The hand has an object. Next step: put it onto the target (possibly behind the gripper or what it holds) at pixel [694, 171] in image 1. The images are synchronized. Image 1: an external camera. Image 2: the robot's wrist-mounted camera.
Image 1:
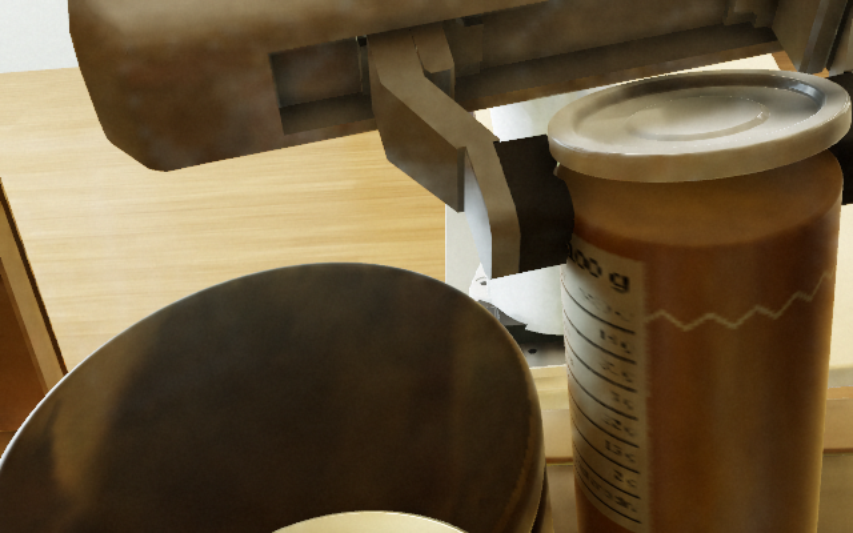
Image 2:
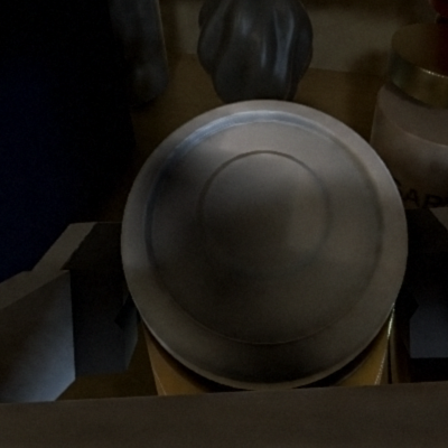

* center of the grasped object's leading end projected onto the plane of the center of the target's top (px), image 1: [696, 171]
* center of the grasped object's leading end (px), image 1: [696, 133]
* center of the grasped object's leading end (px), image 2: [263, 214]
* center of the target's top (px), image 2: [265, 242]
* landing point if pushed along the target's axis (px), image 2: [264, 242]
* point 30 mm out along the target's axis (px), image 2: [263, 115]
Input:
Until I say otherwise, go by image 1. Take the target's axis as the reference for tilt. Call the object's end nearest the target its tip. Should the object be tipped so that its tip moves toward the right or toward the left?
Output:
Its tip should move toward the left.
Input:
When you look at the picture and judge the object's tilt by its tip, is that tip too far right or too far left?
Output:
The tip is too far right.
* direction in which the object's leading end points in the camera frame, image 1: [0.15, 0.92, 0.37]
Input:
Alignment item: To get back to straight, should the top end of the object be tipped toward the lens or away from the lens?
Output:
The top end should be tipped 10.3° toward the lens.
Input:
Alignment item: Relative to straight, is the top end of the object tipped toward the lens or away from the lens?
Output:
The top end is tipped 10.3° away from the lens.
